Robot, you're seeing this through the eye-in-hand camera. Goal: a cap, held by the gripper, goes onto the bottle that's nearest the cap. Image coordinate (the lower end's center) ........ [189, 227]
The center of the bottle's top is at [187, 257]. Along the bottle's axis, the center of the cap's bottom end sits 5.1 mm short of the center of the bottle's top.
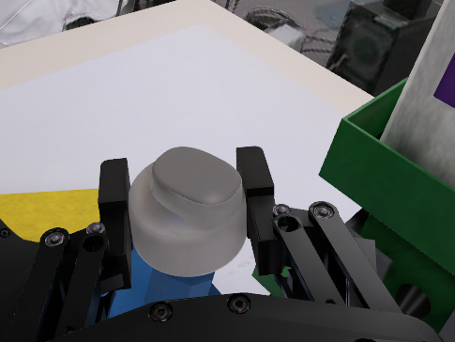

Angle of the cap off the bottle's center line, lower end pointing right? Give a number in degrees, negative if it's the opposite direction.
15
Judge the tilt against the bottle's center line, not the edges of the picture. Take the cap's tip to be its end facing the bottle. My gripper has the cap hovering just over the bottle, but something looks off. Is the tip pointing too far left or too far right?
Too far right.
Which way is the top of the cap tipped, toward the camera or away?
toward
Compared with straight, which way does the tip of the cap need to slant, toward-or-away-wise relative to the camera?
Toward the camera
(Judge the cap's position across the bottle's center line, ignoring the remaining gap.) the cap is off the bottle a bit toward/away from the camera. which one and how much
away, 5.9 mm
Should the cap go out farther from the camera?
No
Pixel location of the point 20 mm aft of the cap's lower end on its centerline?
[185, 176]
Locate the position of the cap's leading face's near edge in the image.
[175, 277]
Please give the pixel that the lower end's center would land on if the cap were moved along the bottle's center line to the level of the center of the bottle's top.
[185, 239]
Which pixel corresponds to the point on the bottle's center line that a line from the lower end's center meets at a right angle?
[191, 245]
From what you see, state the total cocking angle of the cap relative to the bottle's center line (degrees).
15 degrees
